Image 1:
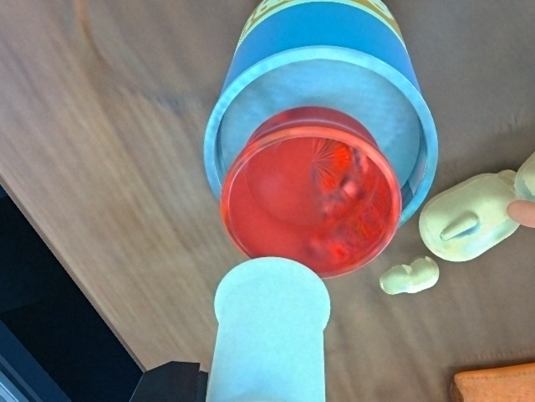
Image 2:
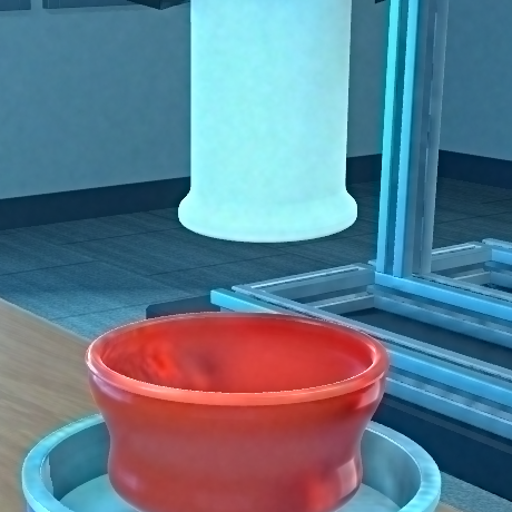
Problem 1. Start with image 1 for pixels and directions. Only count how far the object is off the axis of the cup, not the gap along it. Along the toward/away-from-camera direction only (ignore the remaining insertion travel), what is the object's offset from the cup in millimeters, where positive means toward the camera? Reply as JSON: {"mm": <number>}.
{"mm": -17.6}
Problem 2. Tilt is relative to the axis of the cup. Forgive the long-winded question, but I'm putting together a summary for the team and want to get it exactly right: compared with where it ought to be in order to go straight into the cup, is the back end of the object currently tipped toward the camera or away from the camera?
Toward
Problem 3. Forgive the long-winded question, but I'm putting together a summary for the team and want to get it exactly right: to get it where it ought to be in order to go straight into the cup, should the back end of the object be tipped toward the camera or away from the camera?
Away
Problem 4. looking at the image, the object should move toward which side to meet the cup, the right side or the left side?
the right side
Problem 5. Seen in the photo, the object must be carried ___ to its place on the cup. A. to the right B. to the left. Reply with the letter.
A
